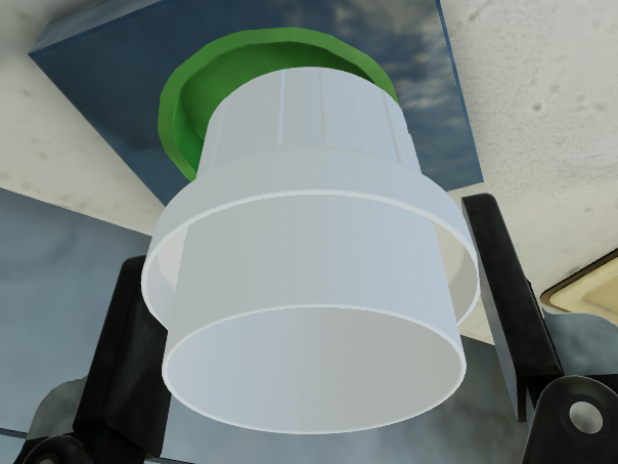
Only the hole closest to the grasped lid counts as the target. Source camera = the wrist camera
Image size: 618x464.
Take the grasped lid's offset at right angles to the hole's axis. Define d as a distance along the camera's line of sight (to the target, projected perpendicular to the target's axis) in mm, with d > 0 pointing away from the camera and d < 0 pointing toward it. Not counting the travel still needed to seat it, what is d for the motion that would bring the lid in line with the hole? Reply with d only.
-3.0

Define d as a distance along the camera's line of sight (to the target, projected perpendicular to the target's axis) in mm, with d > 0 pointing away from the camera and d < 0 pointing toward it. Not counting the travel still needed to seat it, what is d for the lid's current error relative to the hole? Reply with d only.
3.0

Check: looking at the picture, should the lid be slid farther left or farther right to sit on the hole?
Farther left
